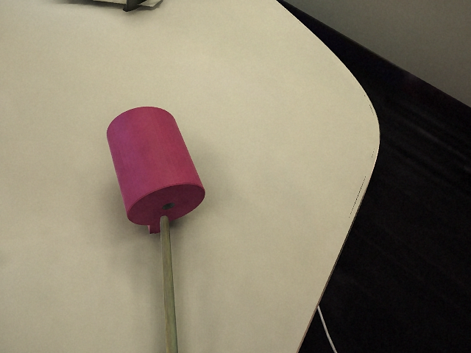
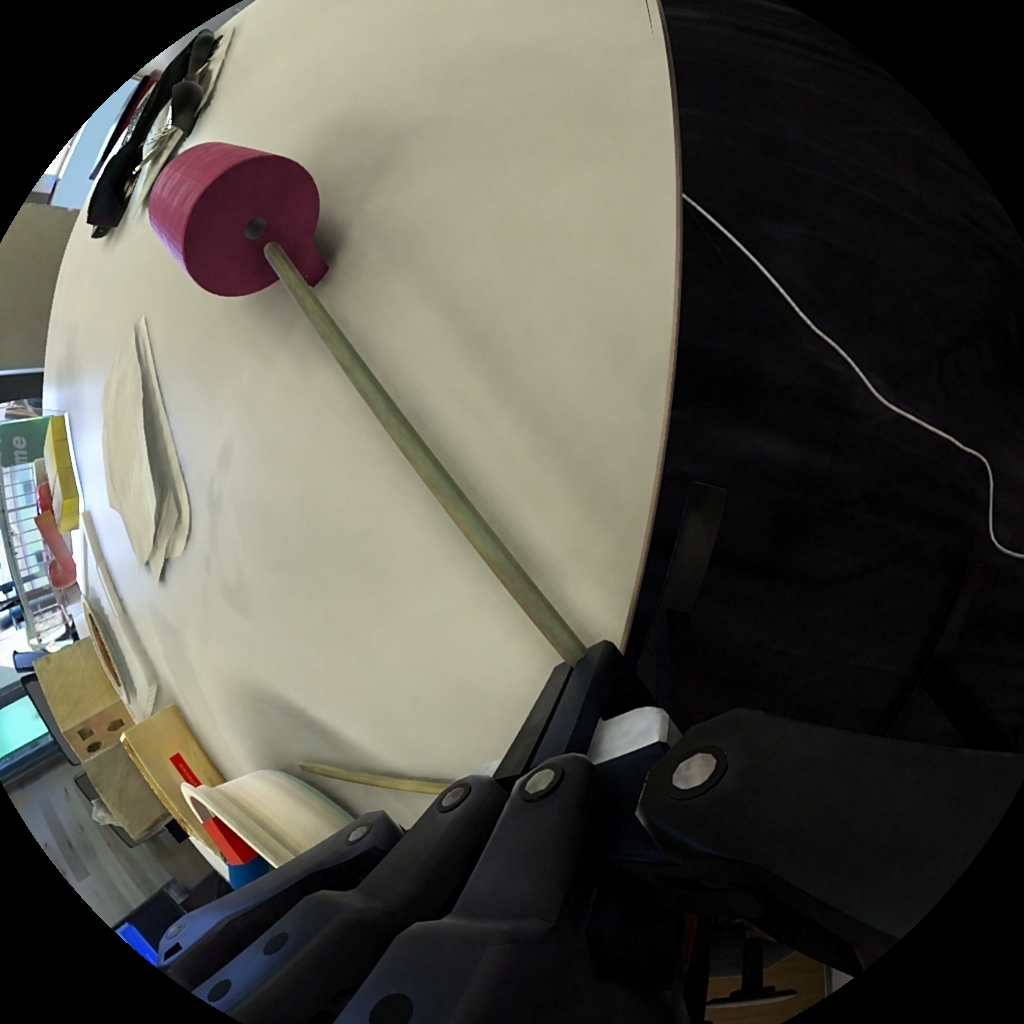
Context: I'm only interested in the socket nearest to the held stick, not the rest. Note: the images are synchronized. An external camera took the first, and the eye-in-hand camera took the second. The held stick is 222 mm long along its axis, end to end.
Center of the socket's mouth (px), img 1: [168, 206]
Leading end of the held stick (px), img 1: [164, 216]
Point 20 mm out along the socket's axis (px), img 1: [180, 241]
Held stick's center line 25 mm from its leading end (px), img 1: [167, 264]
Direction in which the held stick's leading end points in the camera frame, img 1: [-0.18, -0.87, 0.46]
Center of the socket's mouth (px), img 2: [255, 228]
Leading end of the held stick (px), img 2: [269, 246]
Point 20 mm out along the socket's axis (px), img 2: [287, 249]
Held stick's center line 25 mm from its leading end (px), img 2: [304, 297]
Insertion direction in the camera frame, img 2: [-0.75, -0.66, 0.11]
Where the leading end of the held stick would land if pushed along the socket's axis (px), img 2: [266, 244]
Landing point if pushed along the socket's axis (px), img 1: [162, 212]
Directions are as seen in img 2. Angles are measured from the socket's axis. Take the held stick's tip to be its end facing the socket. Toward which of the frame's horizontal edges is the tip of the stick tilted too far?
Toward the top edge
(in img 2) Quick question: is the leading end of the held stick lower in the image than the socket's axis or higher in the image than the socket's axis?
Lower
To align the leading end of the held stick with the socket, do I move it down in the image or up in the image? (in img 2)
Up
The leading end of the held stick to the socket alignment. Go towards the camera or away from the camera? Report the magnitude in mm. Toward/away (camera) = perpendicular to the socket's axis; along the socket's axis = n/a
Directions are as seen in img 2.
6.3 mm towards
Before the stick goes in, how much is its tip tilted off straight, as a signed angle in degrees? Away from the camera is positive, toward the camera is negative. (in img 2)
-6°
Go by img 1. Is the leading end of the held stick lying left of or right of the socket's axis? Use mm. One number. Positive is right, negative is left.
-3.8
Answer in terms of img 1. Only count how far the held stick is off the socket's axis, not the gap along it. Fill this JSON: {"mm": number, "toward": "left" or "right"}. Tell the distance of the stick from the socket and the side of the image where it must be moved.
{"mm": 3.8, "toward": "right"}
